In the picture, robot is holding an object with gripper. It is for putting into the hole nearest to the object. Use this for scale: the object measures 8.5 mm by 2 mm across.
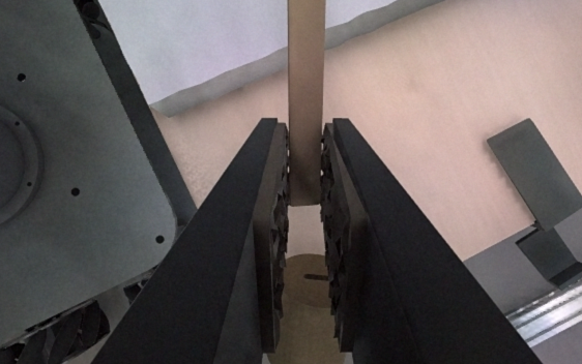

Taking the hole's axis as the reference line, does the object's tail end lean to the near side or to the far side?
near side
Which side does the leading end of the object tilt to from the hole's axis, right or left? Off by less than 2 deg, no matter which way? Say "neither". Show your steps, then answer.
Leading end at (304, 205)
30 mm back along its center line: (305, 92)
If it were straight, that would be at (321, 93)
The difference has a component of 15.0 px left
At about 4.13 px/mm, that's 15.0 / 4.13 = 3.6 mm
Its tail end leans asin(3.6 / 30) = 7° that way, so its leading end points right
Answer: right
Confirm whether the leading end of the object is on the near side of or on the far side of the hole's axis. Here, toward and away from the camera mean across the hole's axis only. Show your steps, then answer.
Leading end at (304, 205), hole at (318, 277)
Gap along the axis ≈ 24.9 mm
Pushed straight in, it lands at (293, 281)
Its miss has a component of 8.3 px to the near side
Scale that way ≈ 2.03 px/mm
Offset = 8.3 / 2.03 = 4.1 mm
Answer: near side
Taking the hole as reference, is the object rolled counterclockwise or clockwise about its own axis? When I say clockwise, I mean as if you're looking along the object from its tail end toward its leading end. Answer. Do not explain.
counterclockwise
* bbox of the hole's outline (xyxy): [303, 273, 332, 281]
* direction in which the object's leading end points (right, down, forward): [-0.01, 0.94, 0.35]
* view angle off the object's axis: 65 deg
